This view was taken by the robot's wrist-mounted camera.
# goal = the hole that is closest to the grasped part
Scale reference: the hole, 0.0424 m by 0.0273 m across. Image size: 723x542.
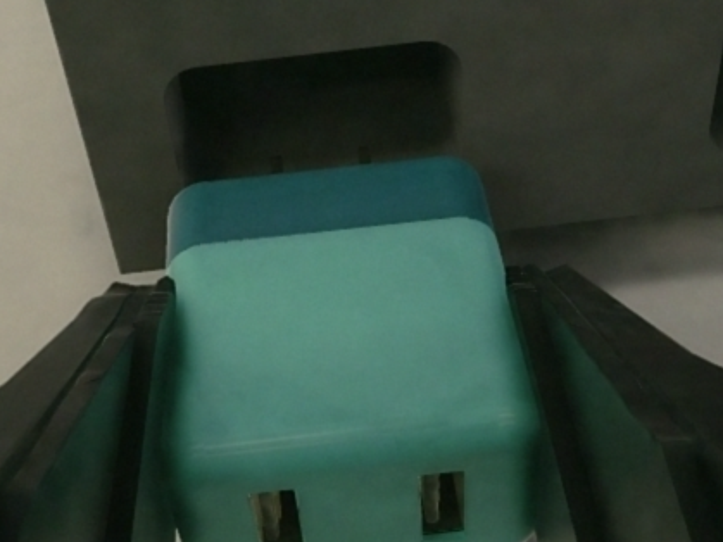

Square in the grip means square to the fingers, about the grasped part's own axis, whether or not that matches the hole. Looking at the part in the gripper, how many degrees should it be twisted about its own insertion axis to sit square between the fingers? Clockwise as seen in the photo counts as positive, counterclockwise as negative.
1.7°
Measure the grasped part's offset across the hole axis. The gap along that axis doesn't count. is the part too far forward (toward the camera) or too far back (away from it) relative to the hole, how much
too far back, 4.2 mm
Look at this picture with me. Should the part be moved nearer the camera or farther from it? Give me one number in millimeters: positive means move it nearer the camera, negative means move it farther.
+4.2 mm
